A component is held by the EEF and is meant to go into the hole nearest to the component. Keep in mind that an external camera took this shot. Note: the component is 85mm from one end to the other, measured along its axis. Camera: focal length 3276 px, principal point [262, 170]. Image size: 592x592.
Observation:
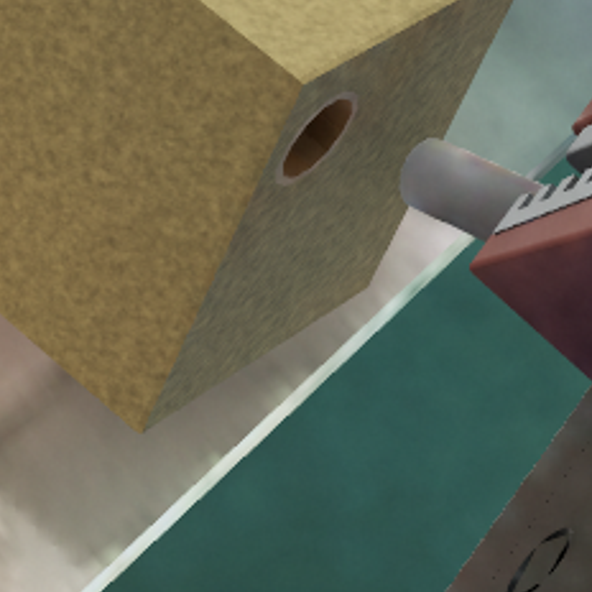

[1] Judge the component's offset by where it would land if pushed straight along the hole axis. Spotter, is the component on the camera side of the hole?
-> No

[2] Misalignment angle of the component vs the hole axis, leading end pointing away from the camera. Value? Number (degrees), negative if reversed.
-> 10

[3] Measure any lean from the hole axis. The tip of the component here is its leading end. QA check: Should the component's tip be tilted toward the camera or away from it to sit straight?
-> The tip should be tilted 10° toward the camera.

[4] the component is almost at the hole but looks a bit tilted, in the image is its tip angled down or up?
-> its tip is angled down.

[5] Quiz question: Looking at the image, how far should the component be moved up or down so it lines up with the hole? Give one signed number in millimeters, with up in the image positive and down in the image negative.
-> -3.1 mm

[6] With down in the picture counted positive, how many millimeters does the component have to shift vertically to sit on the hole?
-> 3.1 mm
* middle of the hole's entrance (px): [317, 138]
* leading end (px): [410, 166]
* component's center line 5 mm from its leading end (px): [458, 187]
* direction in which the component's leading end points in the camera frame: [-0.81, -0.37, 0.46]
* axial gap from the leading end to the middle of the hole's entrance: 5.9 mm
